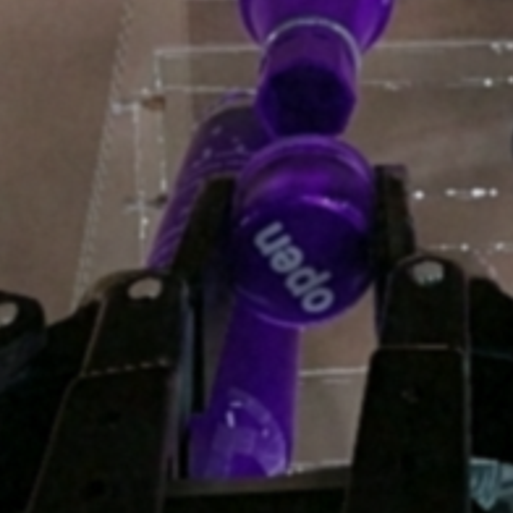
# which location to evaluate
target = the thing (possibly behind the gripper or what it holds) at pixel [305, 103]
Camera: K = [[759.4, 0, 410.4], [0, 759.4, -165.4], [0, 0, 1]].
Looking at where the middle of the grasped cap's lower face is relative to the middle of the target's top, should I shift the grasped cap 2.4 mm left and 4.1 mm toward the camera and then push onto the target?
Yes. It's already straight, so go ahead.
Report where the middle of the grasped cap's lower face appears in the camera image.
(307, 200)
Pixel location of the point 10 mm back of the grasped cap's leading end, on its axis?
(303, 235)
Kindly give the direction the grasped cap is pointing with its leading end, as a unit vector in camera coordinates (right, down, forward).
[-0.07, -0.19, 0.98]
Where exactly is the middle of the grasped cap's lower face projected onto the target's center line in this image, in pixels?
(297, 181)
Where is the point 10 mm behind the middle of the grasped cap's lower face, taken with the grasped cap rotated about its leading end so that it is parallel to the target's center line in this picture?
(304, 236)
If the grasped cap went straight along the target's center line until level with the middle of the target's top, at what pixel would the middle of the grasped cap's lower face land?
(314, 119)
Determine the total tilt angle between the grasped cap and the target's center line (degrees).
2
